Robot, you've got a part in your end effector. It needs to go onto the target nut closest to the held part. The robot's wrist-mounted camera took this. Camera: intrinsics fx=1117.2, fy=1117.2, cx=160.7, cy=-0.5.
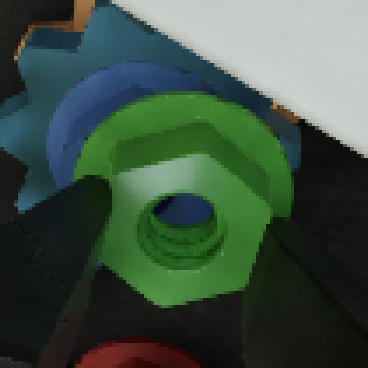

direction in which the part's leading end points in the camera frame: [0.02, -0.37, 0.93]
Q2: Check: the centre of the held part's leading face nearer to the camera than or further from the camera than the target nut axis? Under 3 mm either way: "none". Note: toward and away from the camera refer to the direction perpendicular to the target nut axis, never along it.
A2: nearer
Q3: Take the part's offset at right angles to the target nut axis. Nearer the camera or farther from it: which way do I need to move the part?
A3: Farther from it.
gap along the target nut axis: 6 mm
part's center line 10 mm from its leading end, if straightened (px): (177, 224)
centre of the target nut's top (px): (137, 187)
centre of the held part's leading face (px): (182, 188)
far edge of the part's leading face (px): (167, 279)
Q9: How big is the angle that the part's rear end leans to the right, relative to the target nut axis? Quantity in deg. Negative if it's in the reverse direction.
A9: 3
